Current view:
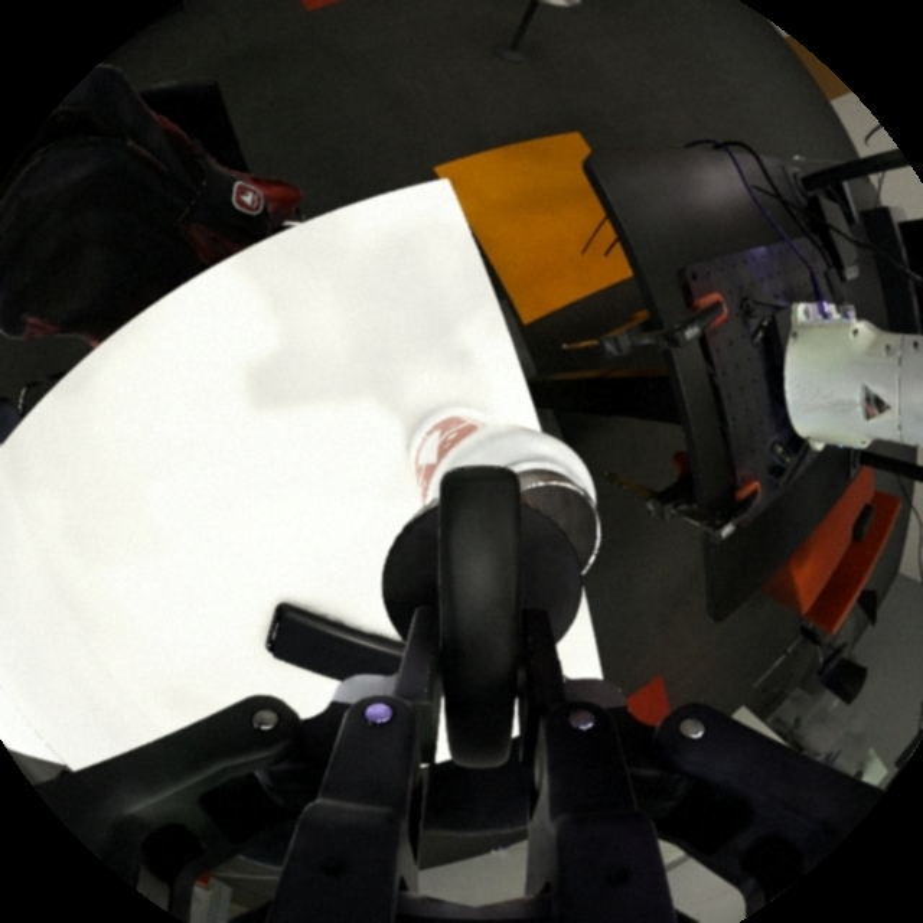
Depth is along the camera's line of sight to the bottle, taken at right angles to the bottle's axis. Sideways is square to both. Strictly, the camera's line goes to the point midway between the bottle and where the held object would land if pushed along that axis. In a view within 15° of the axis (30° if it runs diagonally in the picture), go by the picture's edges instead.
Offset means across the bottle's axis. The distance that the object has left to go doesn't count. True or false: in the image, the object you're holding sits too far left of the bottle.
True
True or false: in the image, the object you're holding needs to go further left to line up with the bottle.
False
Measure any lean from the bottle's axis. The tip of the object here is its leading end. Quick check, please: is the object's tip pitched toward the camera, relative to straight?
No
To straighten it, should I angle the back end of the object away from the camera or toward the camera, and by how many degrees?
Away from the camera, 12 degrees
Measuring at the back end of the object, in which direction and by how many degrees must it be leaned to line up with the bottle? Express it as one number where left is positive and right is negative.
-9°
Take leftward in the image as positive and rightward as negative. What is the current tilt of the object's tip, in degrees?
-9°
